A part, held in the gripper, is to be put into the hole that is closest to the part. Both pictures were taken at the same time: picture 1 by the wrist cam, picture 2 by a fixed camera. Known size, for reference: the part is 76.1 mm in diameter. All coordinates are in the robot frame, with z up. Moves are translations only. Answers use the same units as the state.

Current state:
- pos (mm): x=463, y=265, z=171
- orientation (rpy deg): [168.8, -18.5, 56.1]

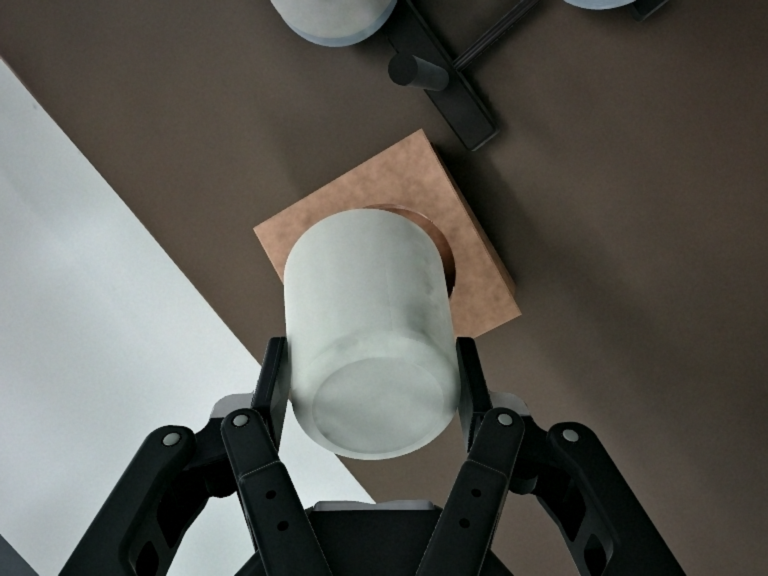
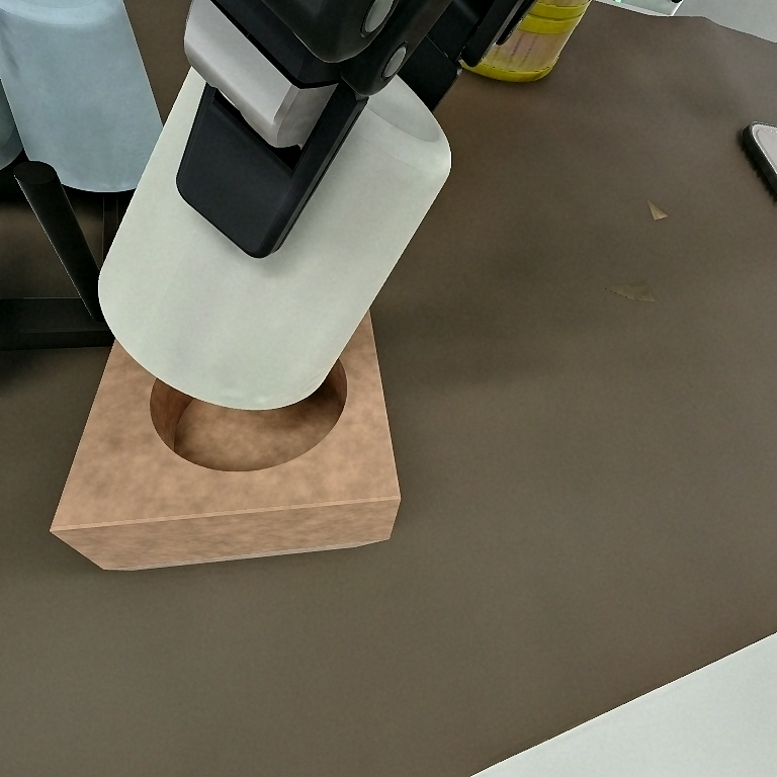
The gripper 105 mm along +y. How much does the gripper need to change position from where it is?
x=0, y=105, z=0
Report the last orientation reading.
[168.8, -18.5, 56.1]
